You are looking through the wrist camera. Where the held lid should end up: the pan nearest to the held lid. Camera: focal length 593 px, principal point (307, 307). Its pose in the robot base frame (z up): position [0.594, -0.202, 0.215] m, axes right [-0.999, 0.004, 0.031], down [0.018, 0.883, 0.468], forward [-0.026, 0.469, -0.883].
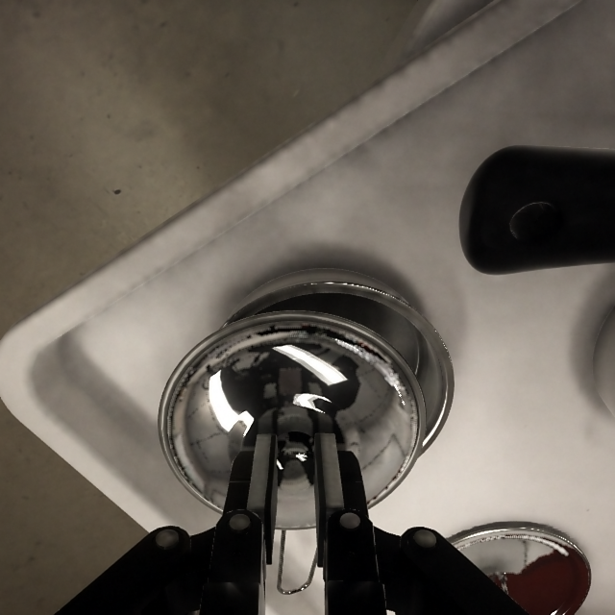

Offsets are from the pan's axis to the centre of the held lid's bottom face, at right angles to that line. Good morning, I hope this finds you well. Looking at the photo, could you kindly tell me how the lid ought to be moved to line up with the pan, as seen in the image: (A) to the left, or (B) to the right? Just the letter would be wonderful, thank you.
B
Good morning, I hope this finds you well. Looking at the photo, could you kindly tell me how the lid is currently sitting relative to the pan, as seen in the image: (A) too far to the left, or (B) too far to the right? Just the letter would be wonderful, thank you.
A
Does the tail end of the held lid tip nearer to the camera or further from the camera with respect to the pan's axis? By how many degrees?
nearer, 2°
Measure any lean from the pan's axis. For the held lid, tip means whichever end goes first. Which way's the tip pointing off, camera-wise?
Away from the camera.
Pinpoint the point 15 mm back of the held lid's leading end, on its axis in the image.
(294, 456)
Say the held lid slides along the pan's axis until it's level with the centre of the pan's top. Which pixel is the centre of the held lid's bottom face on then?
(293, 401)
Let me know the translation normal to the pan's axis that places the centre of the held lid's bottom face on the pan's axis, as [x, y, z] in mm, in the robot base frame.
[-12.3, -1.1, 0.0]
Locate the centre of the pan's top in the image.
(325, 398)
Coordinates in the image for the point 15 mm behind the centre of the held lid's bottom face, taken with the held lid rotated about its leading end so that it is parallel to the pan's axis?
(293, 457)
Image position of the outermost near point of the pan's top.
(320, 281)
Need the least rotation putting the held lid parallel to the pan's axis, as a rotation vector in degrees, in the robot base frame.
[-2, 1, 0]
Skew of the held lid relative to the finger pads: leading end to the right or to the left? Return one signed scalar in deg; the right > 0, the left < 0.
-2
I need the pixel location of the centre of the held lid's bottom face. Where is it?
(293, 428)
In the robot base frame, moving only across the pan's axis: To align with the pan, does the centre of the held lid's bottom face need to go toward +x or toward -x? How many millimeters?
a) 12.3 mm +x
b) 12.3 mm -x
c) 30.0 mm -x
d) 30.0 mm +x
b
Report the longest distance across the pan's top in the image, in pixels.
260 px
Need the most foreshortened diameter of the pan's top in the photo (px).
211 px
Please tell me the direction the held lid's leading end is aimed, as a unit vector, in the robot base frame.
[0.01, 0.04, -1.00]
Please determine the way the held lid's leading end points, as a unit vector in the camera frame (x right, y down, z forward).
[-0.04, -0.44, 0.90]
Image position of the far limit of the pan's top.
(329, 494)
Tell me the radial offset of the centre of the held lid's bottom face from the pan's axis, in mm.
12.3 mm
